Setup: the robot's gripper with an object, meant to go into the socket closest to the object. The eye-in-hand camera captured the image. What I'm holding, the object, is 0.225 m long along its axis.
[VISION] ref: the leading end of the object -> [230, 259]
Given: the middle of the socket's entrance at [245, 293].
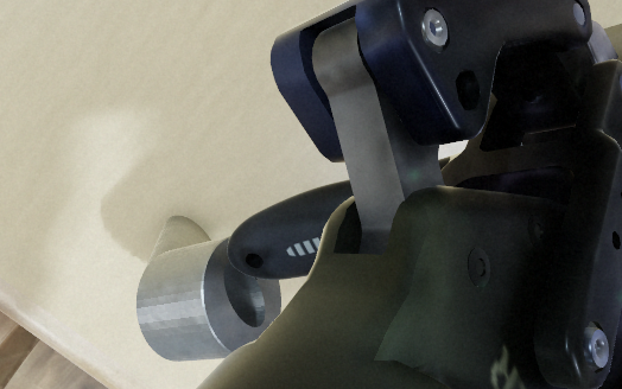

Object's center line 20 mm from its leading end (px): [274, 245]
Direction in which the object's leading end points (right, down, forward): [-0.82, 0.35, 0.45]
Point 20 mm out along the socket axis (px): [285, 287]
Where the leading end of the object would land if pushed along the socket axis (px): [225, 260]

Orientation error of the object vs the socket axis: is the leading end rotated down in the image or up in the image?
Down

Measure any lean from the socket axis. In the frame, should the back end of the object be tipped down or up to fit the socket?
down

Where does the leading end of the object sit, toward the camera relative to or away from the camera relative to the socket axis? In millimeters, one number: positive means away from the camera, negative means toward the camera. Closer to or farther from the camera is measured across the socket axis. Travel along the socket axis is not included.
-7.9

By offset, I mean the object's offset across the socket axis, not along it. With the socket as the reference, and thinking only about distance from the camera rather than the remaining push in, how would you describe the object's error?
Closer to the camera than the target

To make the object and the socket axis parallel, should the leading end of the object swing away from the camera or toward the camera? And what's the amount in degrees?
8° away

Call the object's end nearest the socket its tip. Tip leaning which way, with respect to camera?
Toward the camera.
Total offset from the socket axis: 15.7 mm
